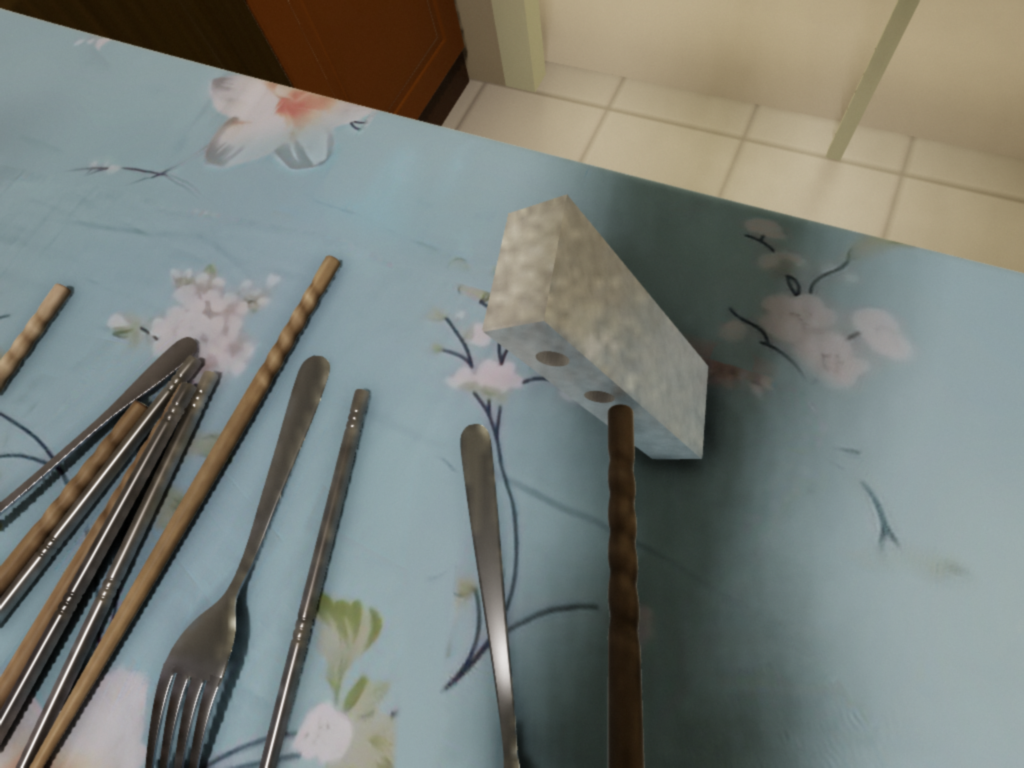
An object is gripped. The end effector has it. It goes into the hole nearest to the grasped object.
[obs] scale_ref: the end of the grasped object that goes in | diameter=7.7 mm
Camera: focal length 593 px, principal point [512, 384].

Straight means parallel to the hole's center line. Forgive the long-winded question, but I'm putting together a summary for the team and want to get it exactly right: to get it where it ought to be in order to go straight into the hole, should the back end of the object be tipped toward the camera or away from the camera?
Away
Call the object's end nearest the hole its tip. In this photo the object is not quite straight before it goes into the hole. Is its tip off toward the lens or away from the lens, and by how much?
Away from the lens, 12°
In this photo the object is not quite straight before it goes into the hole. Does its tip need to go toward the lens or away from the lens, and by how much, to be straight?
Toward the lens, 12°
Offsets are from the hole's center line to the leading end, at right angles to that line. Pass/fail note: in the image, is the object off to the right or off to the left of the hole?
Off to the right
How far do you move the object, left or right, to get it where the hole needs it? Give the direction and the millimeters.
6.8 mm left
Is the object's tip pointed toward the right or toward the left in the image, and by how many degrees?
Toward the left, 6°
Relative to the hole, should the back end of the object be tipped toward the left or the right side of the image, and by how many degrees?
Toward the left side, 6 degrees
